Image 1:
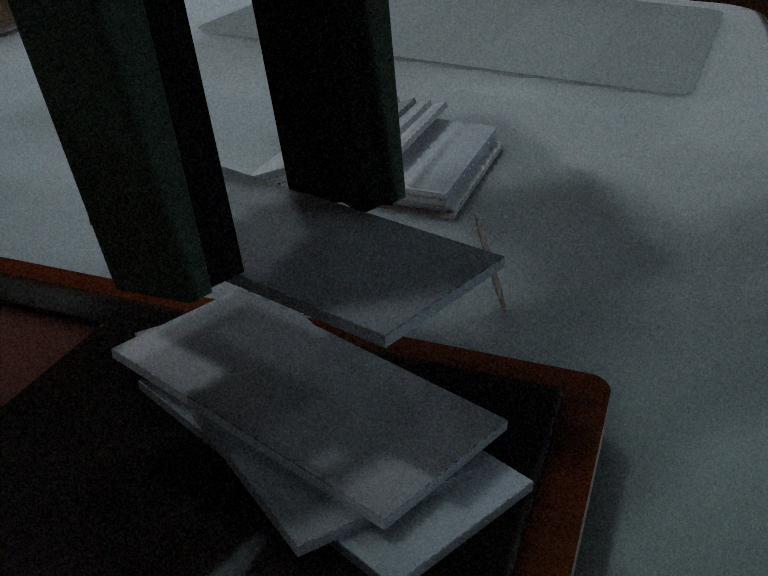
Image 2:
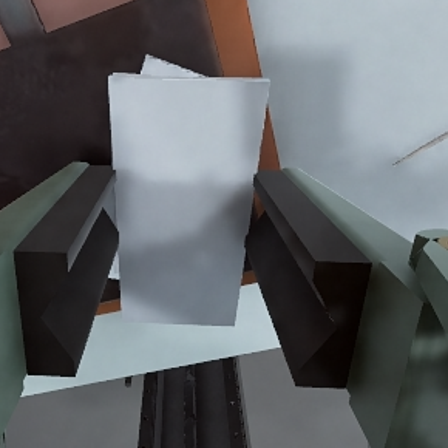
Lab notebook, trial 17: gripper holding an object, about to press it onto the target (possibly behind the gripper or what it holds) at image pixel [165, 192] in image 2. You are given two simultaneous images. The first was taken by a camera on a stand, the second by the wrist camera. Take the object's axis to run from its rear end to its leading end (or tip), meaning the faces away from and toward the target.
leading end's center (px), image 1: [287, 244]
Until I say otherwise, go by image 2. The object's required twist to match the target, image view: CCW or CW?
CW
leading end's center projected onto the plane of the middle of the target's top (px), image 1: [291, 358]
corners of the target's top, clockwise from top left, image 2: [111, 73], [237, 81], [206, 281], [113, 274]
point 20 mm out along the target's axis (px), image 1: [295, 293]
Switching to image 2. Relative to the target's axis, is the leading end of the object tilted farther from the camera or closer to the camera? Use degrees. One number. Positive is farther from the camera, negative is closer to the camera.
1
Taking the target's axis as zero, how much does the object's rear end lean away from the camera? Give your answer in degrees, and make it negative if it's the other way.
-1
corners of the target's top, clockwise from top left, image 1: [108, 348], [239, 286], [510, 419], [385, 522]
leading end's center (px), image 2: [182, 219]
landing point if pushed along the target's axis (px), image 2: [182, 174]
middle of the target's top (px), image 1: [298, 382]
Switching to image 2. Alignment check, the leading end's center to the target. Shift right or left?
left
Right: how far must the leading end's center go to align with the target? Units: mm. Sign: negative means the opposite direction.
-5
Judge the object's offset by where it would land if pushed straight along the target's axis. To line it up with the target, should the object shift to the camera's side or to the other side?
the other side
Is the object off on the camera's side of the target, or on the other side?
the camera's side
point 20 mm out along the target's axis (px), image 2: [163, 227]
